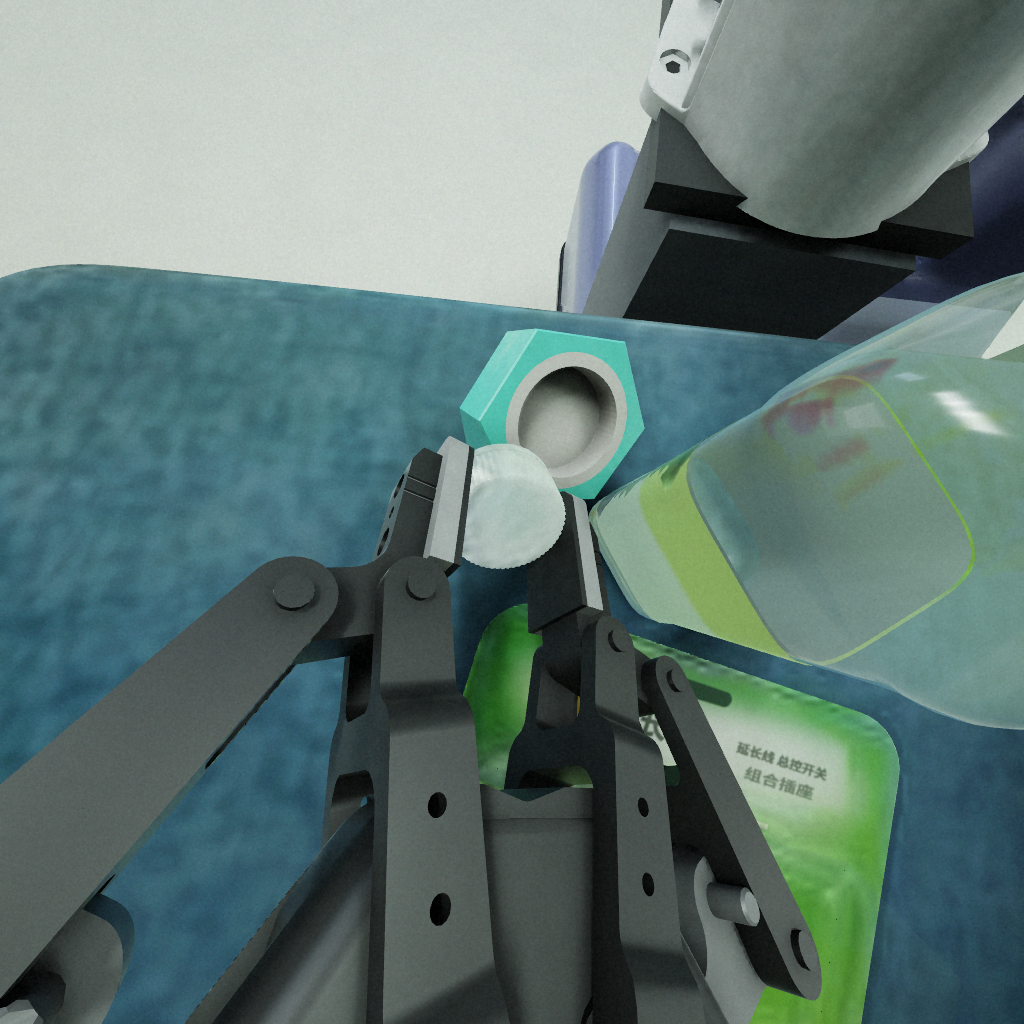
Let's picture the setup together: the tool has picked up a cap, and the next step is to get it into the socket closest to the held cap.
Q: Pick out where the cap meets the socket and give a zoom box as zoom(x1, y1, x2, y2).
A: zoom(350, 280, 760, 690)
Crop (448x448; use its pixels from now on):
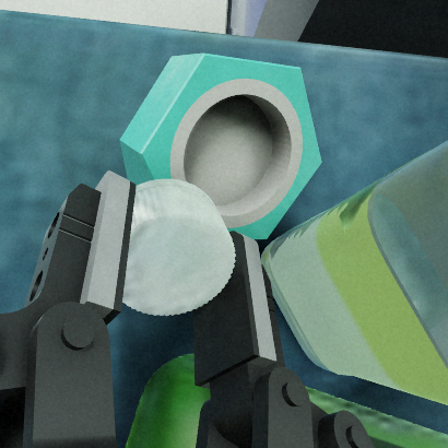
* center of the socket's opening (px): (239, 158)
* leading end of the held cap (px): (162, 231)
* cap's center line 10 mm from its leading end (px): (168, 252)
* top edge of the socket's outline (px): (243, 94)
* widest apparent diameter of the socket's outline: 125 px
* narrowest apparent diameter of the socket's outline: 104 px
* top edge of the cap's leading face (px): (163, 178)
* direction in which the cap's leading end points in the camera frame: [-0.17, -0.58, 0.80]
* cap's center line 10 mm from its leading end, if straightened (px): (174, 245)
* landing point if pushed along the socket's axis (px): (157, 225)
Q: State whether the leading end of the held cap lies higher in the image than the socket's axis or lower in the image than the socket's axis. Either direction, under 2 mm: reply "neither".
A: lower
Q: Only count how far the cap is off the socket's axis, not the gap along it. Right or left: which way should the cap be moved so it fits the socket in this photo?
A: right
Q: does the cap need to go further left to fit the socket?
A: no
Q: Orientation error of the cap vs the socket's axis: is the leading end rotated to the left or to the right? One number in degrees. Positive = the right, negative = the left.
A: +9
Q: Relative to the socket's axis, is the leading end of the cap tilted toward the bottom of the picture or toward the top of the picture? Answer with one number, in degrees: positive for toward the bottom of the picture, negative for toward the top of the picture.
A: -11
